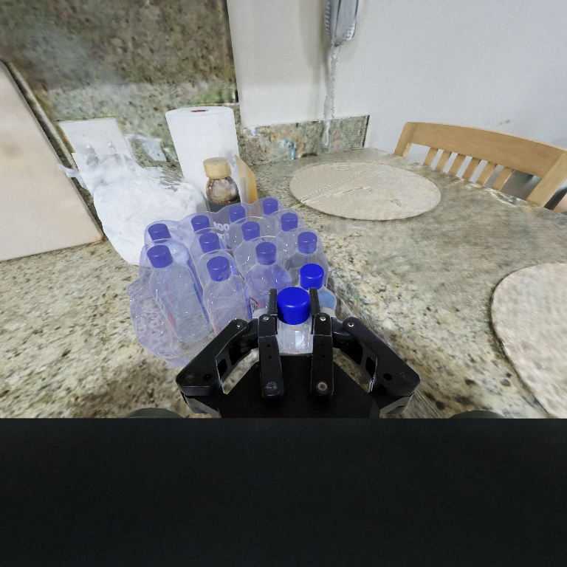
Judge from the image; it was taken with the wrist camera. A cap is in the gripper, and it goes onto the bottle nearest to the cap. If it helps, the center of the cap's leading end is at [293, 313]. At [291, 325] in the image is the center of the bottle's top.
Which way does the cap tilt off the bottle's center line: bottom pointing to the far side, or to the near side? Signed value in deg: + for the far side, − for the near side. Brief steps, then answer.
If it were straight, the cap would be seen about 39° from end-on
It's seen about 48° from end-on
Its back end leans 48 - 39 = 9° to the far side, so its bottom points to the near side
So: -9
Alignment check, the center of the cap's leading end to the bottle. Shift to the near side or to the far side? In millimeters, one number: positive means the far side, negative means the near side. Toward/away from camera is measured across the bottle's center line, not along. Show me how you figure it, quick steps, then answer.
Bottom at [293, 313], bottle at [291, 325]
Gap along the axis ≈ 17.9 mm
Pushed straight on, it lands at [292, 325]
Its miss has a component of 0.1 px to the far side
Scale that way ≈ 0.87 px/mm
Offset = 0.1 / 0.87 = 0.1 mm
So: -0.1
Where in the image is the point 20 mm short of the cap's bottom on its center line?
[293, 295]
